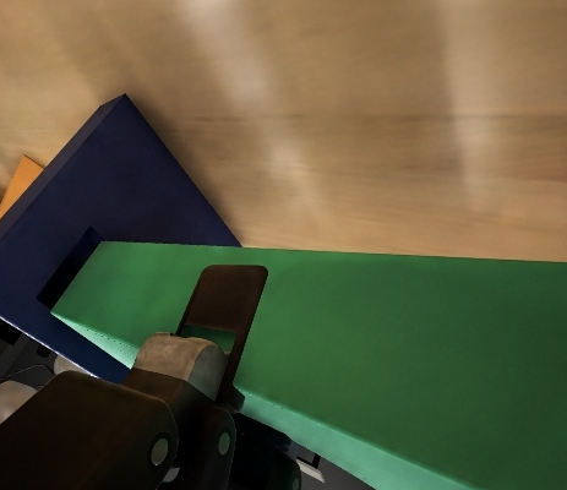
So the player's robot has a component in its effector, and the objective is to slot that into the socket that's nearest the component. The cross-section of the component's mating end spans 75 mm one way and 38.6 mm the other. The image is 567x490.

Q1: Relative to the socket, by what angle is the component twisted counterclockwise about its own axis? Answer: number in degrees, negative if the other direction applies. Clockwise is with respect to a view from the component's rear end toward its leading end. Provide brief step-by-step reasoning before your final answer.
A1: Across its leading end, its midline runs from (108, 353) to (149, 286)
Matched to the socket, that would run from (108, 354) to (149, 286)
So it's rolled about 0°
So: 0
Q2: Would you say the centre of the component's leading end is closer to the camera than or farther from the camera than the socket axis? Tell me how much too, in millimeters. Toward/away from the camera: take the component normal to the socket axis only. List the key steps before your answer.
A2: Leading end at (129, 318), socket at (120, 306)
Gap along the axis ≈ 7.7 mm
Pushed straight in, it lands at (121, 316)
Its miss has a component of 3.7 px farther from the camera
Scale that way ≈ 1.62 px/mm
Offset = 3.7 / 1.62 = 2.3 mm
So: 2.3 mm farther
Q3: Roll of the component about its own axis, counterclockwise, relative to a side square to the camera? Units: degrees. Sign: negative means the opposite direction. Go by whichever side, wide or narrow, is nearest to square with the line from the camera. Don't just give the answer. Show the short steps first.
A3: Across its leading end, its midline runs from (108, 353) to (149, 286)
Square to the camera, that would run from (117, 357) to (141, 281)
So it's rolled about 18° clockwise
So: -18
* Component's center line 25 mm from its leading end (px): (162, 328)
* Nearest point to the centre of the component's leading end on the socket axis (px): (129, 308)
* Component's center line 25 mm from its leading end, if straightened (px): (162, 328)
